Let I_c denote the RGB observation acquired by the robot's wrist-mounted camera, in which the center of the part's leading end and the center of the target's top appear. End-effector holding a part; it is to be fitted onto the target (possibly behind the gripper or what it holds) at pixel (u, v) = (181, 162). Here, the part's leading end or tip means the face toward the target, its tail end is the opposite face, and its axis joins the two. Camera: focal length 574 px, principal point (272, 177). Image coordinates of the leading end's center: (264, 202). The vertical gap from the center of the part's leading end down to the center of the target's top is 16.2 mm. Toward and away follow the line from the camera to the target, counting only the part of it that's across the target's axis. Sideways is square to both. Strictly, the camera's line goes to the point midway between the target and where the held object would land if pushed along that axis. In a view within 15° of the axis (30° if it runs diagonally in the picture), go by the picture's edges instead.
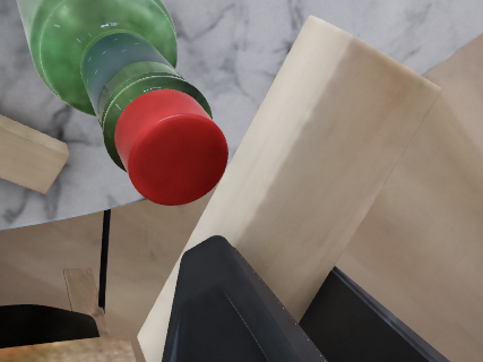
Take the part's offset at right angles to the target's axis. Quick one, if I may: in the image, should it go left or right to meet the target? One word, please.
left
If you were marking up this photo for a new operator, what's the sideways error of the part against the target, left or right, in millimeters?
Right, 9.4 mm
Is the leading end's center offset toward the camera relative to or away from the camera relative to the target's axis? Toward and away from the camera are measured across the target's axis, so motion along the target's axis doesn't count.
Away
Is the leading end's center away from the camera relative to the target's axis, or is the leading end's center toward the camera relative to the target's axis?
Away
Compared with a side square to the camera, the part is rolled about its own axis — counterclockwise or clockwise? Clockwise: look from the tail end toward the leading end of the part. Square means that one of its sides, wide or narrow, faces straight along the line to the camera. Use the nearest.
Counterclockwise
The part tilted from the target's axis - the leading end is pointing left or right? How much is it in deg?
Left, 1°
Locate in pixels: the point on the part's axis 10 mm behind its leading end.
(285, 228)
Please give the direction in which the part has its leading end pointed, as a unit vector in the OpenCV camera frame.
[-0.43, -0.46, 0.78]
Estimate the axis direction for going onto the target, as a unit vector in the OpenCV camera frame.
[-0.41, -0.47, 0.78]
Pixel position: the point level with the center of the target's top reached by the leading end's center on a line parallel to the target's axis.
(236, 167)
